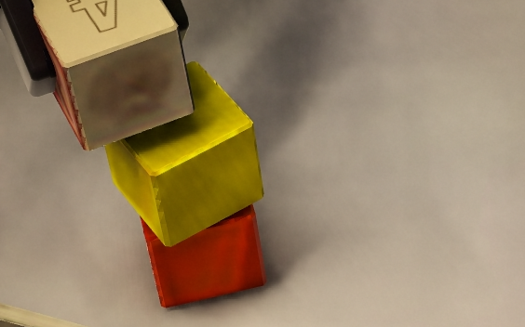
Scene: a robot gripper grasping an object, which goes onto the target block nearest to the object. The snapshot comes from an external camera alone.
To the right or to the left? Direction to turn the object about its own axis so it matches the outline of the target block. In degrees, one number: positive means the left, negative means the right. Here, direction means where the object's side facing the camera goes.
-8.6

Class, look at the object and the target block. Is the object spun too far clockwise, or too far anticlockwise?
clockwise

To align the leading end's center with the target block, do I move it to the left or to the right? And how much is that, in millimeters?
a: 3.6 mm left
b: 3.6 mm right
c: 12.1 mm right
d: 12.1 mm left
c

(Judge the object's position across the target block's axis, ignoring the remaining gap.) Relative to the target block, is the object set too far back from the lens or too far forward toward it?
Too far back from the lens, 3.6 mm.

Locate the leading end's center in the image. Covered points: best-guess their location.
[121, 99]

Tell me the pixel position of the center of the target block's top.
[173, 115]

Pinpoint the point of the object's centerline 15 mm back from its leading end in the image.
[110, 54]

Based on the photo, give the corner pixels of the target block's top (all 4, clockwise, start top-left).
[93, 107], [195, 57], [256, 123], [151, 176]

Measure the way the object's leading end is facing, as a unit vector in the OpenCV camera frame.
[0.09, 0.71, 0.70]

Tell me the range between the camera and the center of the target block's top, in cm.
51.7 cm

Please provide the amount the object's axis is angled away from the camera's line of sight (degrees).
49.1

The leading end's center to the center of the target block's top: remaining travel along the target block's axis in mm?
5.6 mm

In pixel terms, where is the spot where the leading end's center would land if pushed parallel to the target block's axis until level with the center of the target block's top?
[125, 115]

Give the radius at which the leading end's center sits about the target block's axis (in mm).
12.6
